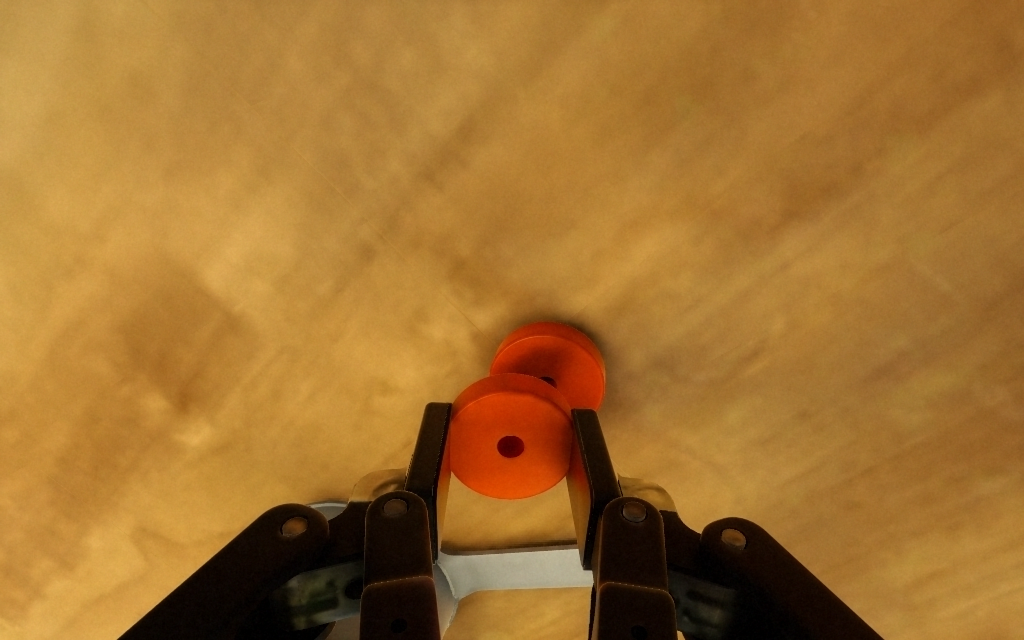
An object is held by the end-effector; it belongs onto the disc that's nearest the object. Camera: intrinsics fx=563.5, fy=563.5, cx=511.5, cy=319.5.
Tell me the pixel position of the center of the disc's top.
(545, 387)

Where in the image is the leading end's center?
(510, 426)

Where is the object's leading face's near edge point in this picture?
(522, 372)

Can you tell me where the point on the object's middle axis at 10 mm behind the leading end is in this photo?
(510, 448)

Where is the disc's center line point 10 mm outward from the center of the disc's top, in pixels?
(541, 404)

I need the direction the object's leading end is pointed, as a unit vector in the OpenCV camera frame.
[-0.01, -0.42, 0.91]

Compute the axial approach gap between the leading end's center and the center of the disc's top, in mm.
19 mm

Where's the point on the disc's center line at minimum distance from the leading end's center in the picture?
(538, 421)

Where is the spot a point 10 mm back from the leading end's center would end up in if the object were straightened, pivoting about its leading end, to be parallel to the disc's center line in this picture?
(504, 448)

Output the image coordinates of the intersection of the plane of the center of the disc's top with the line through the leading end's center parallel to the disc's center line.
(520, 391)

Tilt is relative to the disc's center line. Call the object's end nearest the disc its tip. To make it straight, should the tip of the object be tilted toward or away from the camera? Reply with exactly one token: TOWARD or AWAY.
TOWARD

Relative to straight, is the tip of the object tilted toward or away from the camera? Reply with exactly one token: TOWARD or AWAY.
AWAY

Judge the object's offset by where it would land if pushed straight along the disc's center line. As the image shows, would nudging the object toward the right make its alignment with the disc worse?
No

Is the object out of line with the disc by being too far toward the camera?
No
